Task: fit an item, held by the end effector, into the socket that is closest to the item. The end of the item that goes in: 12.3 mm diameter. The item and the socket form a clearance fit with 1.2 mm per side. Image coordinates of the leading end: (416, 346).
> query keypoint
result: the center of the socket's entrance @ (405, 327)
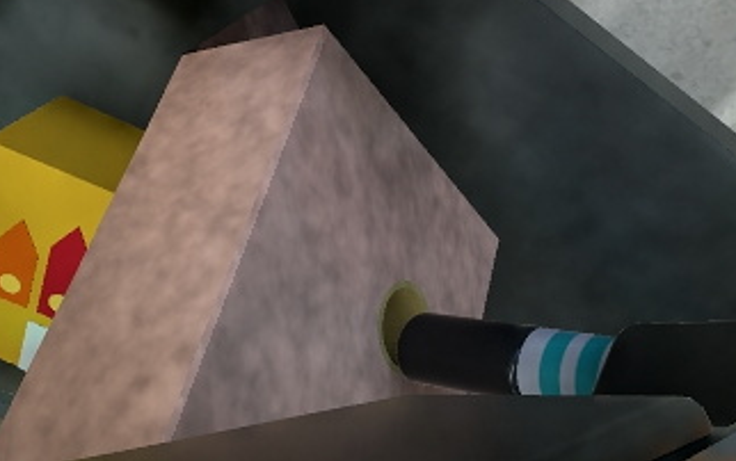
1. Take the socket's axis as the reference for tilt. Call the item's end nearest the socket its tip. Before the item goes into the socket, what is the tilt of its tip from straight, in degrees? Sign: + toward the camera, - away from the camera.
-9°
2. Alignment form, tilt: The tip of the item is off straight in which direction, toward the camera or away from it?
The tip is off straight by 9° away from the camera.
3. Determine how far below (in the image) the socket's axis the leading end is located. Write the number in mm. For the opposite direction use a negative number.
+3.4
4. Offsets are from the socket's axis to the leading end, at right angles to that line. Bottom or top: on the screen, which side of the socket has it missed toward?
bottom
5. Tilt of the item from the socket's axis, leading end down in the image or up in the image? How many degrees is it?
Up, 7°
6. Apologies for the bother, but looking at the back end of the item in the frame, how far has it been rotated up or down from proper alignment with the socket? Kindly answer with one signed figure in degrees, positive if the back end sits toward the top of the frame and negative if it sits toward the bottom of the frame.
-7°
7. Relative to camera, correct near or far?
Far
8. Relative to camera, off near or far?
Near
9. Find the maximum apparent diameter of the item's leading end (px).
71 px
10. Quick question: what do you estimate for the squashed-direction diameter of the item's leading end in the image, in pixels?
47 px
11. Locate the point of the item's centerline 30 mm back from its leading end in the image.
(560, 368)
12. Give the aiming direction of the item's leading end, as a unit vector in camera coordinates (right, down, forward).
[-0.83, -0.04, 0.56]
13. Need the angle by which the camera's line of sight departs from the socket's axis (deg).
57°
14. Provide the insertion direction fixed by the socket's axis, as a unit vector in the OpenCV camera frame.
[-0.91, 0.07, 0.41]
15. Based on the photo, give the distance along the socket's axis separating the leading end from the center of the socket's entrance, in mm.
5.1 mm
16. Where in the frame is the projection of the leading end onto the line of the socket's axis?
(429, 326)
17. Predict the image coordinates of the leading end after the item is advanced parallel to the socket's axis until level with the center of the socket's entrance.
(391, 347)
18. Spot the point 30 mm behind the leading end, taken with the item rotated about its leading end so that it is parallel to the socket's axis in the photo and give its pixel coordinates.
(575, 343)
